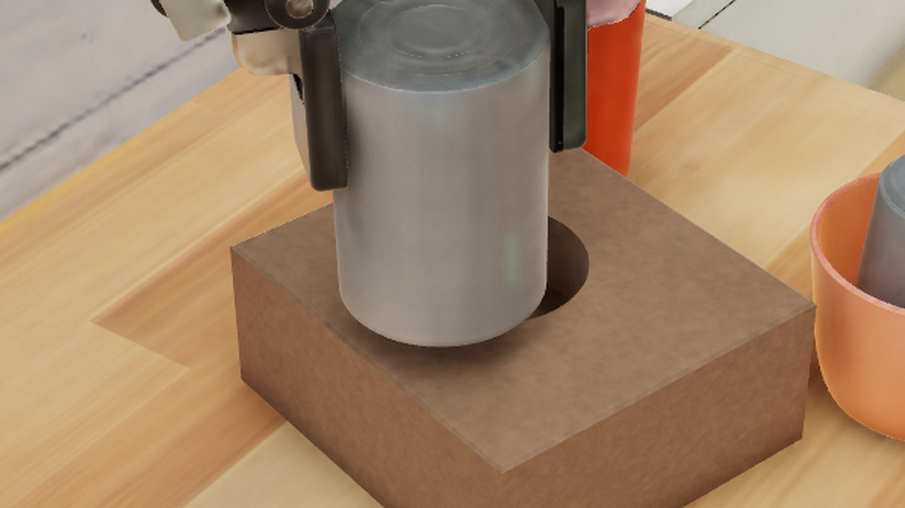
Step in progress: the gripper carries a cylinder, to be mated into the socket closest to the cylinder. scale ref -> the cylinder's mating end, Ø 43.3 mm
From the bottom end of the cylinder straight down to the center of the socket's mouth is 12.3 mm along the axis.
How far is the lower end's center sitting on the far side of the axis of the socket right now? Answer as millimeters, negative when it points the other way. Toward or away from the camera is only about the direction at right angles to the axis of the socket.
-23.4

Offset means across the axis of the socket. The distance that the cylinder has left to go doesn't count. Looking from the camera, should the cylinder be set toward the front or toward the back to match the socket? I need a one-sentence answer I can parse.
It should be set toward the back.
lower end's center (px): (442, 281)
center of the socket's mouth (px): (487, 262)
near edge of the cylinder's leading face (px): (442, 348)
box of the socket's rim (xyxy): [386, 204, 589, 324]
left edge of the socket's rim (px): (385, 263)
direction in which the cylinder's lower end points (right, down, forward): [0.00, 0.80, 0.60]
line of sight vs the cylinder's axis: 52 degrees
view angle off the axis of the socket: 54 degrees
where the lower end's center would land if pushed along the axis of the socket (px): (443, 328)
